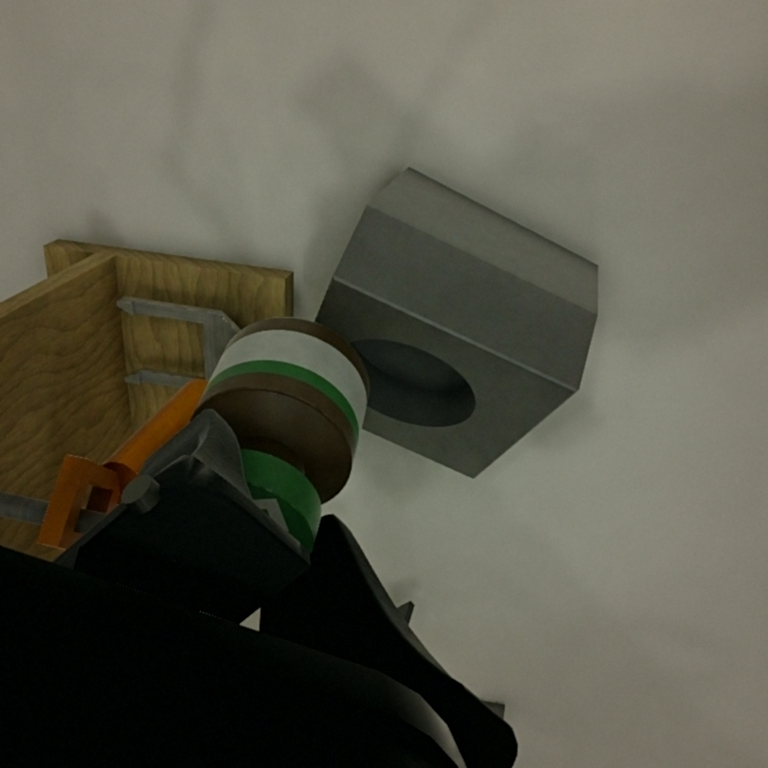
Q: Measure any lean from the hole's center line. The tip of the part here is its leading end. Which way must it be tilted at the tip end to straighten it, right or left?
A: right

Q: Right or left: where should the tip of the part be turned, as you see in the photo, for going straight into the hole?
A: right

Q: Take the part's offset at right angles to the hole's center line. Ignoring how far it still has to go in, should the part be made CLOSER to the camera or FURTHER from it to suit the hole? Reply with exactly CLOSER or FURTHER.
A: FURTHER

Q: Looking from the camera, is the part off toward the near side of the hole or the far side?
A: Near side

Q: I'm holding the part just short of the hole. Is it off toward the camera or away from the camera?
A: It's off toward the camera.

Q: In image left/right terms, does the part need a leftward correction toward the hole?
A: No

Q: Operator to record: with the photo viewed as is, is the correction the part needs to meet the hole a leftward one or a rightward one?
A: Rightward

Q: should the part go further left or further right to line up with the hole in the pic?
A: further right

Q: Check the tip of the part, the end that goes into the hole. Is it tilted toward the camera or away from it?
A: Away from it

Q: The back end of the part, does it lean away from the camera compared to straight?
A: No

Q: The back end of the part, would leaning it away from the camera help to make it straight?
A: Yes
